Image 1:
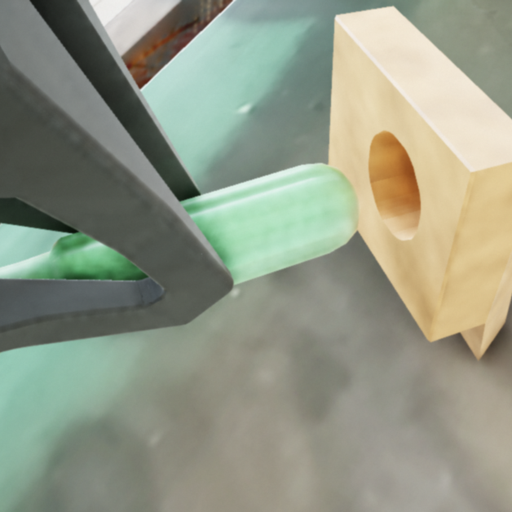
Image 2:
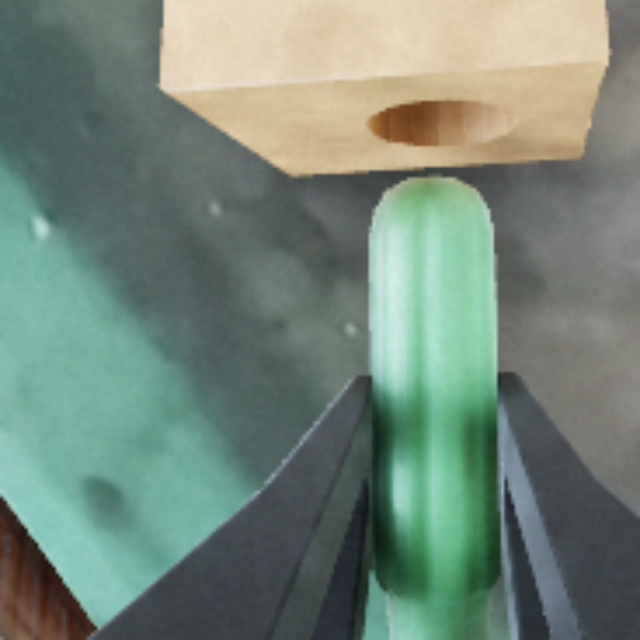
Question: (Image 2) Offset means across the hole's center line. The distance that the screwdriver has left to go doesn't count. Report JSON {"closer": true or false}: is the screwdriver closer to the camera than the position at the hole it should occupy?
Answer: {"closer": false}
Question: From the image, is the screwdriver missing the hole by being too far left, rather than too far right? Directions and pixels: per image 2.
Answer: Yes
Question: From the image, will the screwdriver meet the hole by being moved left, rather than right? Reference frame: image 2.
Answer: No
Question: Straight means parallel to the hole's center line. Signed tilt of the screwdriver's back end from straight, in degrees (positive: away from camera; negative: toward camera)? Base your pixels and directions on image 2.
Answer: +6°
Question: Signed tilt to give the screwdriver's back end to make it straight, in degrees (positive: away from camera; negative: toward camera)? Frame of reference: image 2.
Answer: -6°
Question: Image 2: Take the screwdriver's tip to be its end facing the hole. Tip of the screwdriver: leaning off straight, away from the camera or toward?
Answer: Toward
